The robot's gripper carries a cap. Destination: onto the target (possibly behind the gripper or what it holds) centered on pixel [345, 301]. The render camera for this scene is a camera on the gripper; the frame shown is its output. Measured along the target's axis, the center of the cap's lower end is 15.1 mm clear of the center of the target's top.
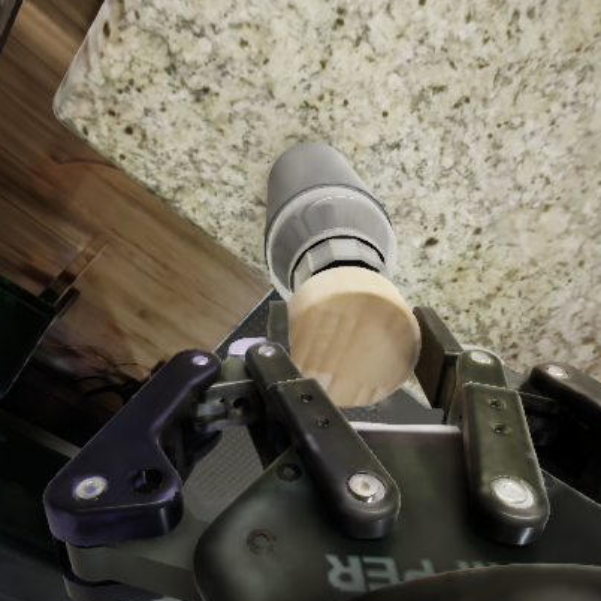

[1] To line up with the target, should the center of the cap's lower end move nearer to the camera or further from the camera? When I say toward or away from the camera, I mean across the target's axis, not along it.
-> Nearer
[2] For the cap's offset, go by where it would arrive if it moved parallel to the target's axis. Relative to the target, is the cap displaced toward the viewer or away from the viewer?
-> Away from the viewer
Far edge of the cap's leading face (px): (358, 374)
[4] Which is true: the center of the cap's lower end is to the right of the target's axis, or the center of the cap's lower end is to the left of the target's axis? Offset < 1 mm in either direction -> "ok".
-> Left
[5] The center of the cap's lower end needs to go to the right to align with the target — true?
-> Yes
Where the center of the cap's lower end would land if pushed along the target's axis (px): (339, 307)
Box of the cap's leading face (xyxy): [282, 265, 405, 376]
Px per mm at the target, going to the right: 2.4
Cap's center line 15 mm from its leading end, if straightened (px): (349, 344)
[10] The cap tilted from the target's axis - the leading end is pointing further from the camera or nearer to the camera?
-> Further
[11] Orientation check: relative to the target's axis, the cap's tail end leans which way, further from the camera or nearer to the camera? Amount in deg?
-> Nearer, 3°
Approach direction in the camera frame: [0.00, -0.51, 0.86]
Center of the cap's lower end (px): (343, 324)
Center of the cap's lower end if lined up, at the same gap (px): (350, 318)
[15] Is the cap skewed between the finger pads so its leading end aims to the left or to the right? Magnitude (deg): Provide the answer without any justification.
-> 0°
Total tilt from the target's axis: 4°
